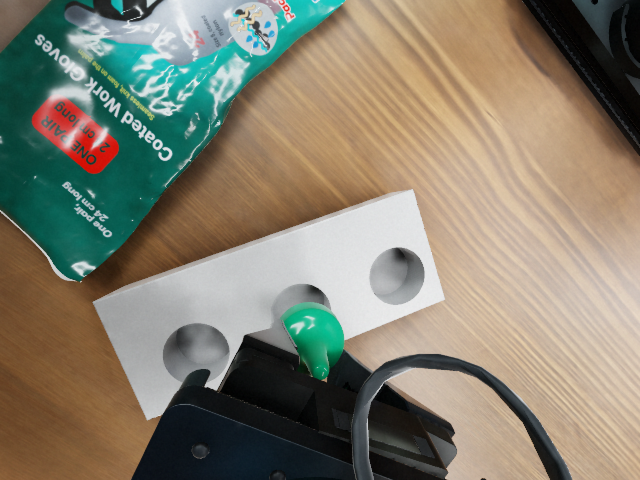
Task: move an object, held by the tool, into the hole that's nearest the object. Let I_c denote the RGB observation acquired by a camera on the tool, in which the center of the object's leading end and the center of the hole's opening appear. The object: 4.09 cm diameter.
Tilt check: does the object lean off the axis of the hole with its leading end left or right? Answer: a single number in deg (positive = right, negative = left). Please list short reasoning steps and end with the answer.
Leading end at [307, 334]
30 mm back along its center line: [314, 356]
If it were straight, that would be at [314, 357]
The difference has a component of 0.7 px right
At about 1.95 px/mm, that's 0.7 / 1.95 = 0.4 mm
Its rear end leans asin(0.4 / 30) = 1° that way, so its leading end points left
Final answer: -1
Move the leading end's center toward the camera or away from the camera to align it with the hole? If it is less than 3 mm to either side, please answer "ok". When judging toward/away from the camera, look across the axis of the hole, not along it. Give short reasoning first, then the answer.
Leading end at [307, 334], hole at [301, 313]
Gap along the axis ≈ 22.6 mm
Pushed straight in, it lands at [304, 321]
Its miss has a component of 8.6 px away from the camera
Scale that way ≈ 1.4 px/mm
Offset = 8.6 / 1.4 = 6.1 mm
Final answer: Toward
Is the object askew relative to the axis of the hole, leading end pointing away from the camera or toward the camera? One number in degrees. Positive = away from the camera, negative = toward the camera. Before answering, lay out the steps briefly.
Leading end at [307, 334]
30 mm back along its center line: [314, 356]
If it were straight, that would be at [314, 357]
The difference has a component of 1.2 px toward the camera
At about 1.83 px/mm, that's 1.2 / 1.83 = 0.7 mm
Its rear end leans asin(0.7 / 30) = 1° that way, so its leading end points away from the camera
Final answer: 1
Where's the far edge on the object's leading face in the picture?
[316, 365]
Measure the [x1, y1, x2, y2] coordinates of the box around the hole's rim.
[270, 283, 331, 343]
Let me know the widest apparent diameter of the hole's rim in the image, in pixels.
62
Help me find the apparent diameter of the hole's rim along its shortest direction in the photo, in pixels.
58
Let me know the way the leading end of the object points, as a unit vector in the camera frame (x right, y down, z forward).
[-0.16, -0.06, 0.98]
